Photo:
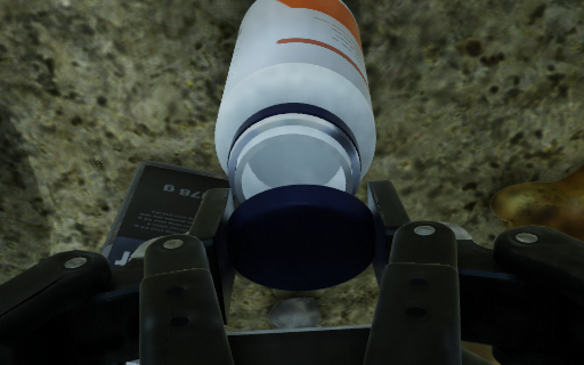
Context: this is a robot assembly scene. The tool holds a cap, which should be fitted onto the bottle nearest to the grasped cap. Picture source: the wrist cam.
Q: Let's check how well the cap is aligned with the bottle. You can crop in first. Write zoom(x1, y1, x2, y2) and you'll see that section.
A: zoom(180, 90, 440, 350)
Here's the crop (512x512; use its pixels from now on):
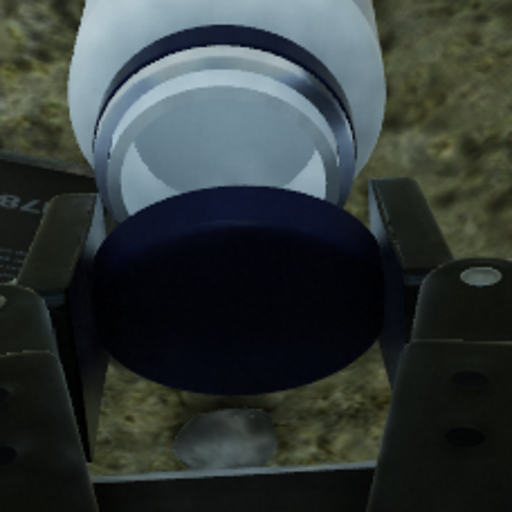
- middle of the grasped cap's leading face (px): (238, 279)
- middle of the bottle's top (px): (223, 186)
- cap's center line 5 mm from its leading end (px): (239, 311)
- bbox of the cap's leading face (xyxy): [90, 183, 385, 359]
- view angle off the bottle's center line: 36°
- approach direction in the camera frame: [0.02, -0.58, 0.82]
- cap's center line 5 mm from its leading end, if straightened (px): (237, 304)
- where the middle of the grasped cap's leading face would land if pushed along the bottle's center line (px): (239, 202)
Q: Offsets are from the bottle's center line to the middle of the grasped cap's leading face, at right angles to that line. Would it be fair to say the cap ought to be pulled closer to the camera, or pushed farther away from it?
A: pulled
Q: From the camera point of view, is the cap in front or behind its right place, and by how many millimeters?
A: Behind, 2.8 mm
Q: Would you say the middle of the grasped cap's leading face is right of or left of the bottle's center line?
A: right
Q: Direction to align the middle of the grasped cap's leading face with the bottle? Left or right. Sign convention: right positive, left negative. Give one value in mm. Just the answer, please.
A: -2.4
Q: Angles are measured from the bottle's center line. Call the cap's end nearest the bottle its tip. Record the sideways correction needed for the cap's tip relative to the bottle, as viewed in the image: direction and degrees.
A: Right, 3°
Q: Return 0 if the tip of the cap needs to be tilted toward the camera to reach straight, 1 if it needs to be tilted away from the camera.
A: 1
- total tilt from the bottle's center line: 14°
